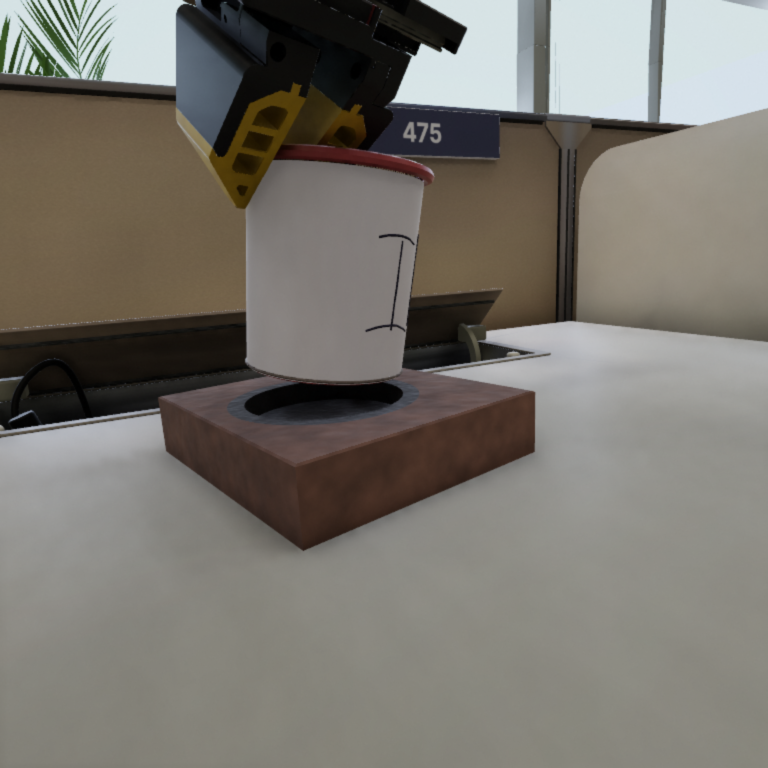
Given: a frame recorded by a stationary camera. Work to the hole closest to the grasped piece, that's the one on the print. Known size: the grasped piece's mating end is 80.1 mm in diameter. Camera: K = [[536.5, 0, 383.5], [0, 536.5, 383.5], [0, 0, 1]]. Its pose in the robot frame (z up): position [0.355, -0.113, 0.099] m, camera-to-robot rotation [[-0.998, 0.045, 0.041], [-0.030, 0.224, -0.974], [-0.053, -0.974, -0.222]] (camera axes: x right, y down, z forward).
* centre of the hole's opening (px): x=324, y=396
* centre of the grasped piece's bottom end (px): x=325, y=367
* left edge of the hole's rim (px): x=244, y=403
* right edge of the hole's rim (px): x=402, y=390
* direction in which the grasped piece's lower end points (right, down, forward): [-0.08, 0.97, 0.24]
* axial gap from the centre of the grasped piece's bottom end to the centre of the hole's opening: 0.0148 m
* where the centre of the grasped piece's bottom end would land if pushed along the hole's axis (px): x=327, y=395
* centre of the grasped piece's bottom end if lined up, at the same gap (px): x=322, y=368
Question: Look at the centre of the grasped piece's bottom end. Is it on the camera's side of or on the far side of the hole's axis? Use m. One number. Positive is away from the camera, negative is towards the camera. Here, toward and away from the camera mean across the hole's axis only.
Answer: 0.0031
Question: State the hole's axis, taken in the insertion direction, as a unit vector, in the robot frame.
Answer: [0.00, 0.00, -1.00]
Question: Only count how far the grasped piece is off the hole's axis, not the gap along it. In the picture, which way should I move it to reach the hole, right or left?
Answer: left
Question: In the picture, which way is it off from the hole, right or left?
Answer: right
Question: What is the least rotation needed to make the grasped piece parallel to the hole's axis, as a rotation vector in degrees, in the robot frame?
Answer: [1, 8, 0]
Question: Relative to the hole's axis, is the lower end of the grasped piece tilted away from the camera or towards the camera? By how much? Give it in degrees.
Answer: 1.8 deg away
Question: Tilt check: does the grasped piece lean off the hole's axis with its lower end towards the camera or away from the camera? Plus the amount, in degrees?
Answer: 1.8 deg away
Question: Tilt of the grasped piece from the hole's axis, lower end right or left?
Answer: left
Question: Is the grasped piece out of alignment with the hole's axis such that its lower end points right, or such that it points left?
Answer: left
